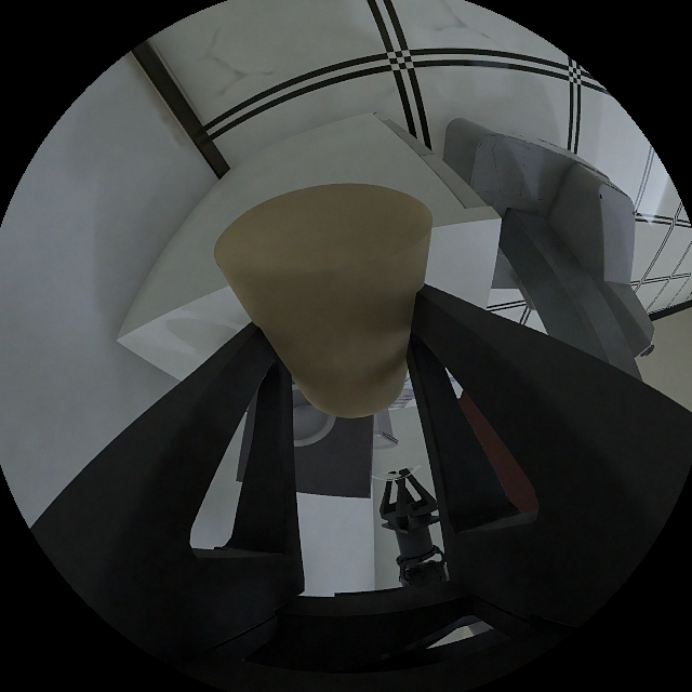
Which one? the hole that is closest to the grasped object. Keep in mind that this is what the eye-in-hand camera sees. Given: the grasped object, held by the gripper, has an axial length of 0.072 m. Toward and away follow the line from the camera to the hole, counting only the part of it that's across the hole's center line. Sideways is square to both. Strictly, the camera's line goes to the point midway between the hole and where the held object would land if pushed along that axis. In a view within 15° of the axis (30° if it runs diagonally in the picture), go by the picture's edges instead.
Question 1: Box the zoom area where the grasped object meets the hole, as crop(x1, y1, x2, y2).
crop(190, 180, 600, 590)
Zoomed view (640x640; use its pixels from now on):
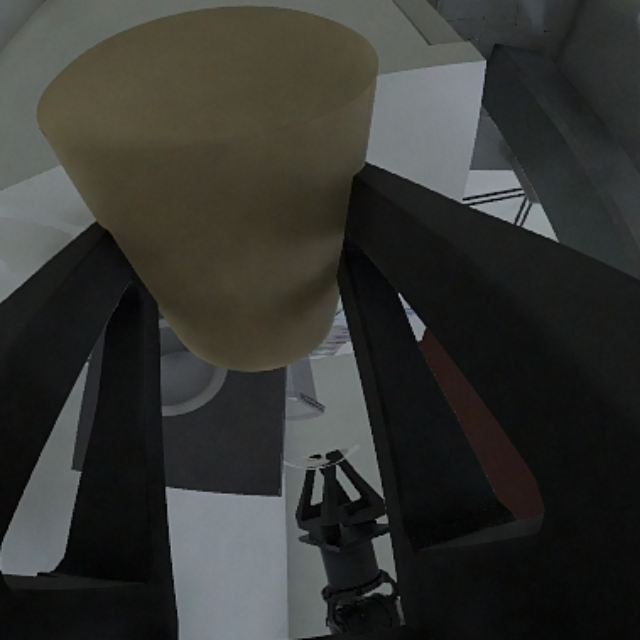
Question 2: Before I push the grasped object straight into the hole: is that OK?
Not yet. Shift the grasped object 34.2 mm left and 25.0 mm farther from the camera. Then push it straight in.
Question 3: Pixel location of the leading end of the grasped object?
(253, 310)
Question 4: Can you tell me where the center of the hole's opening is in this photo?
(163, 365)
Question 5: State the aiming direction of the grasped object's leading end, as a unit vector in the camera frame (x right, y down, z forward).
[0.11, 0.53, 0.84]
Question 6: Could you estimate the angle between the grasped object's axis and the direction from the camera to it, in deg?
25.4
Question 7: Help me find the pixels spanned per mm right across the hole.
2.3
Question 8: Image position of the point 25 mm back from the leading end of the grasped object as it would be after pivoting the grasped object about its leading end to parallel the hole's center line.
(245, 262)
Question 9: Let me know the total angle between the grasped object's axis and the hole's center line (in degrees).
2.0
